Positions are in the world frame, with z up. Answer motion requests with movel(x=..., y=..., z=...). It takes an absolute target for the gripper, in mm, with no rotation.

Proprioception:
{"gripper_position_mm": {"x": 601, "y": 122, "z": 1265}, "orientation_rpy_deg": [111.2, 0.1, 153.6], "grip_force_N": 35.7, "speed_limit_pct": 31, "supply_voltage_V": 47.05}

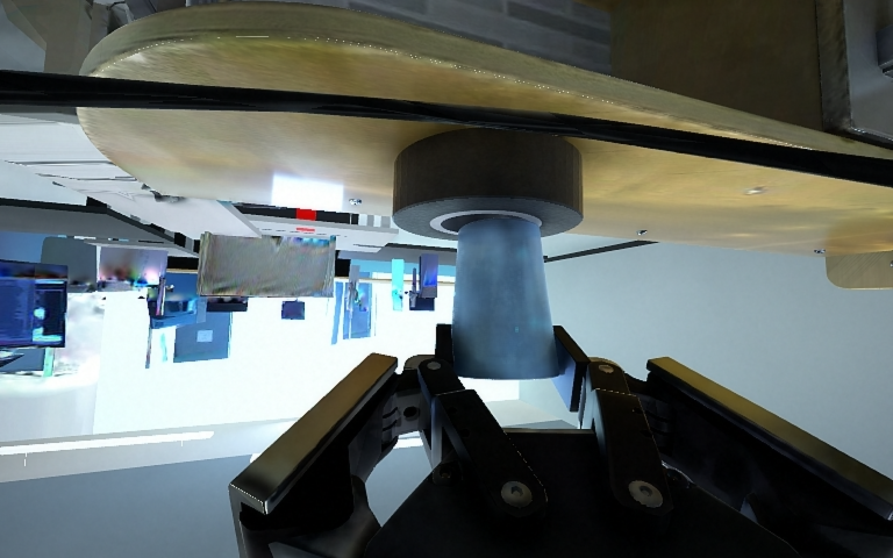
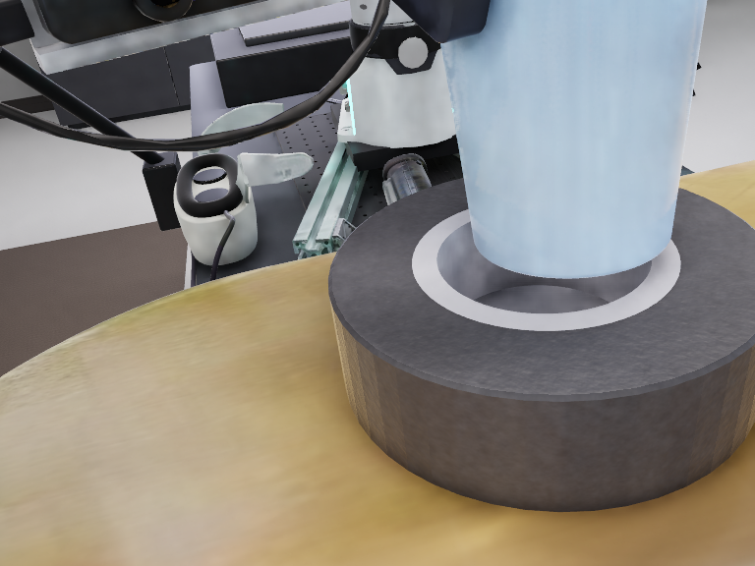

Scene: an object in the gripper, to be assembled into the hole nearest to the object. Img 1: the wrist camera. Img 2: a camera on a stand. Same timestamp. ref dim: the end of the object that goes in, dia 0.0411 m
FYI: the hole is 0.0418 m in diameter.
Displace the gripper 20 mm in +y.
movel(x=601, y=142, z=1265)

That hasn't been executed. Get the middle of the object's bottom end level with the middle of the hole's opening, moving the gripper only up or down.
movel(x=601, y=122, z=1263)

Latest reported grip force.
35.7 N
